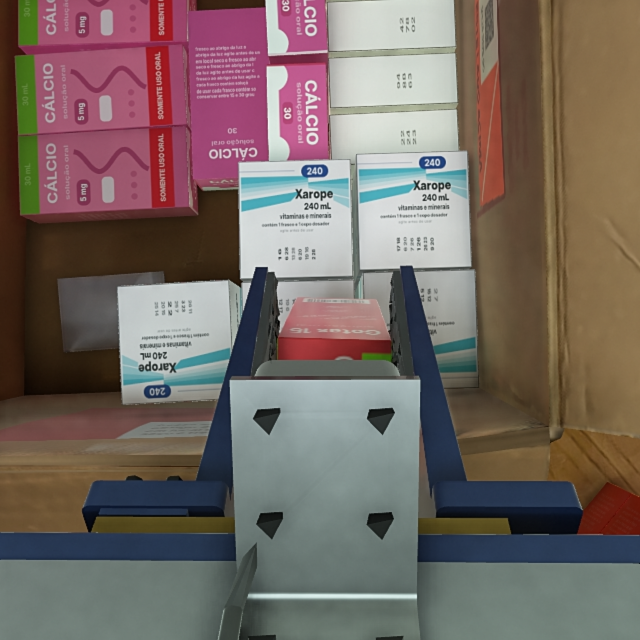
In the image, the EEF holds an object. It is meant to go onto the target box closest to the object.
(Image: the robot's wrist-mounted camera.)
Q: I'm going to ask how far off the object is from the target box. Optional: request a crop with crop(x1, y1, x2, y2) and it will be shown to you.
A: crop(250, 210, 570, 530)
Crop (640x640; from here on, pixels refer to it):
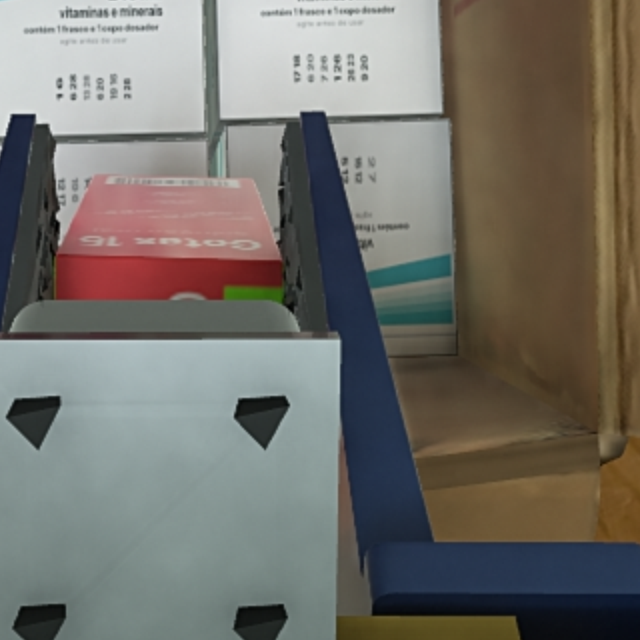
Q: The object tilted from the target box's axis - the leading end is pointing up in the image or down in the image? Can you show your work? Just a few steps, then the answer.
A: Leading end at [170, 270]
20 mm back along its center line: [170, 290]
If it were straight, that would be at [171, 269]
The difference has a component of 21.6 px down in the image
At about 5.2 px/mm, that's 21.6 / 5.2 = 4.2 mm
Its tail end leans asin(4.2 / 20) = 12° that way, so its leading end points up in the image
=> up
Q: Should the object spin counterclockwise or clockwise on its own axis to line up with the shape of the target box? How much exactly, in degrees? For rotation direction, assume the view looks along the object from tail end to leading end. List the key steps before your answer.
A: Across its leading end, its midline runs from [91, 268] to [251, 272]
Matched to the target box, that would run from [91, 271] to [251, 268]
So it's rolled about 3° clockwise
=> counterclockwise, 3 degrees
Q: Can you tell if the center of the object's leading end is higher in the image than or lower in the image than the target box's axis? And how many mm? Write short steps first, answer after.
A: Leading end at [170, 270], target box at [98, 260]
Gap along the axis ≈ 88.4 mm
Pushed straight on, it lands at [169, 272]
Its miss has a component of 12.7 px down in the image
Scale that way ≈ 3.72 px/mm
Offset = 12.7 / 3.72 = 3.4 mm
=> lower, 3.4 mm
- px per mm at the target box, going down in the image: 3.7
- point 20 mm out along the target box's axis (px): [94, 258]
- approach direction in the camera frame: [0.02, 0.04, 1.00]
